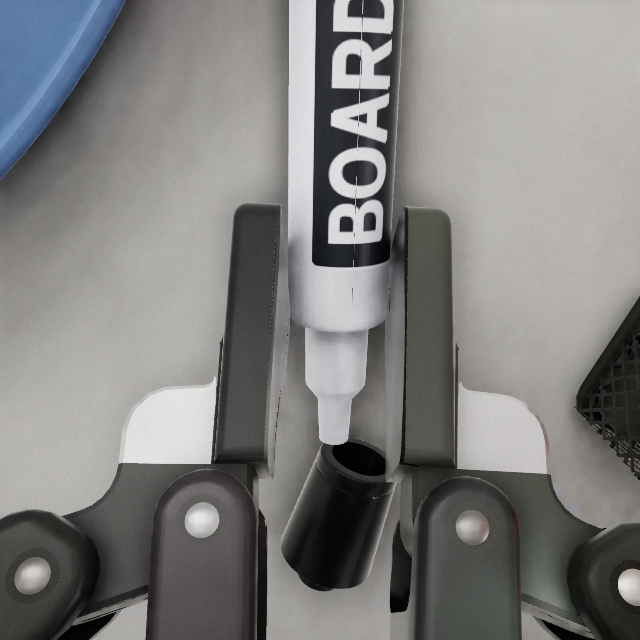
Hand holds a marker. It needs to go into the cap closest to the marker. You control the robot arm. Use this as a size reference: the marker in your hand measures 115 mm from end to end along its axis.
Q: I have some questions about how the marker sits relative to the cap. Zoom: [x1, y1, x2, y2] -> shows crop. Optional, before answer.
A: [190, 300, 450, 560]
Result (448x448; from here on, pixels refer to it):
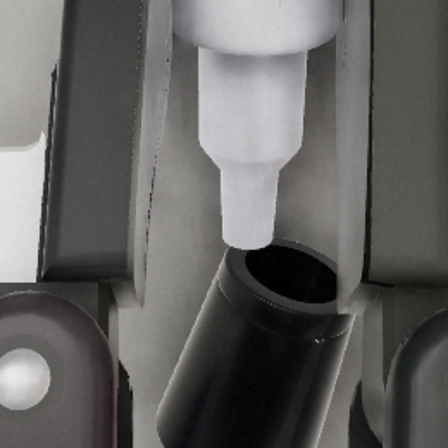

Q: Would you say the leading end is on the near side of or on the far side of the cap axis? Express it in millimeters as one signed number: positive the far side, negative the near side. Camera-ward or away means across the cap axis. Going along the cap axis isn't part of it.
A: -3.9

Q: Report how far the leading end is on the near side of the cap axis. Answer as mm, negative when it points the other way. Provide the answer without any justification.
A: +3.9

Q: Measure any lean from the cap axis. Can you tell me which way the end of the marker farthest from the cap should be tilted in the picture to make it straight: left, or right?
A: Right

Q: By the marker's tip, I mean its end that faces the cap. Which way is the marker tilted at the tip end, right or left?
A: Right
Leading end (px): (247, 245)
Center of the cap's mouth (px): (293, 273)
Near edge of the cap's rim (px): (285, 297)
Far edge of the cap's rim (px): (300, 250)
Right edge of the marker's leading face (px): (272, 248)
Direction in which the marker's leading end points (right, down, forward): [-0.02, 0.94, 0.33]
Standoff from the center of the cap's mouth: 3.2 mm
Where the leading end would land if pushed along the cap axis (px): (238, 271)
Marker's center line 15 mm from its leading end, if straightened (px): (290, 119)
